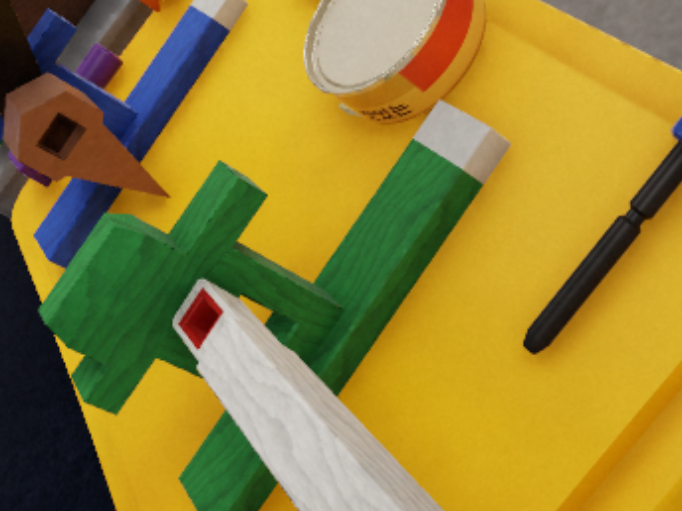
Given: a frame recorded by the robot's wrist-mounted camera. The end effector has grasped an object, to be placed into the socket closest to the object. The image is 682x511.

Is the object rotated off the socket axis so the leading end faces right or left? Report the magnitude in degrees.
right, 4°
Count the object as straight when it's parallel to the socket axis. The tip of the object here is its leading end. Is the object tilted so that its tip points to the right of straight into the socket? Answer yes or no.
yes
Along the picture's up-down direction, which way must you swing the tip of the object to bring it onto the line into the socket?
Upward
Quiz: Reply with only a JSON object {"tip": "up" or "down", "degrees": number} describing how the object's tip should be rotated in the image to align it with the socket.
{"tip": "up", "degrees": 7}
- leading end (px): (201, 306)
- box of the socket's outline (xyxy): [35, 112, 86, 161]
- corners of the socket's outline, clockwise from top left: (58, 112), (86, 128), (64, 161), (35, 145)
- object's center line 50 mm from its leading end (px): (258, 374)
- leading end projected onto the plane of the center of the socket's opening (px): (62, 136)
